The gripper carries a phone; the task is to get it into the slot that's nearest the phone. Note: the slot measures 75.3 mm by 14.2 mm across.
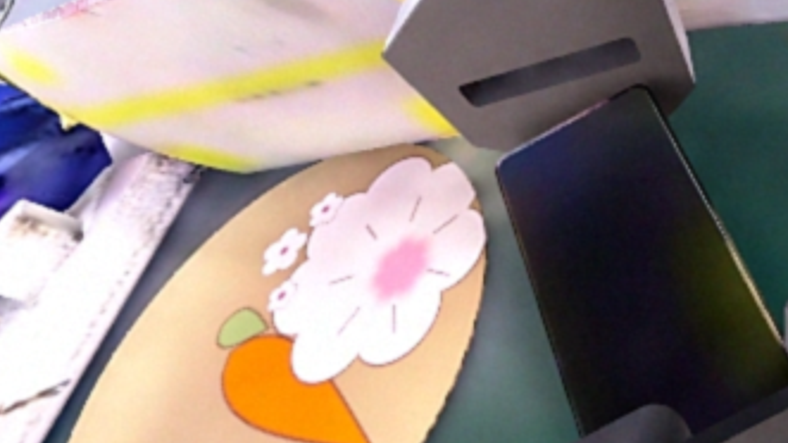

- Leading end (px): x=570, y=123
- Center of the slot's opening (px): x=548, y=73
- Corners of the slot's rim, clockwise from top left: x=455, y=86, x=631, y=35, x=643, y=60, x=474, y=108
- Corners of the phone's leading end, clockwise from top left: x=494, y=158, x=639, y=79, x=644, y=89, x=505, y=164
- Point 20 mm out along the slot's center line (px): x=545, y=112
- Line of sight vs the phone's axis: 61.0°
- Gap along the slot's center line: 12 mm
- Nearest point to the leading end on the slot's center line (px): x=546, y=95
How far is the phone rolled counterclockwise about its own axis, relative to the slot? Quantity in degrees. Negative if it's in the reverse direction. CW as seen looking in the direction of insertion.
-0.3
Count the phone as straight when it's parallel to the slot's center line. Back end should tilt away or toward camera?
toward
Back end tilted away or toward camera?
away
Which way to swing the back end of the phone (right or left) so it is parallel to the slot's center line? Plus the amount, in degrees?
22.1° left
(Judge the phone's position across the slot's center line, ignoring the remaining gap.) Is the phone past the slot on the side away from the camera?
Yes
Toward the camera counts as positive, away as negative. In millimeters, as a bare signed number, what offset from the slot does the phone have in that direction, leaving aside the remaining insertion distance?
-16
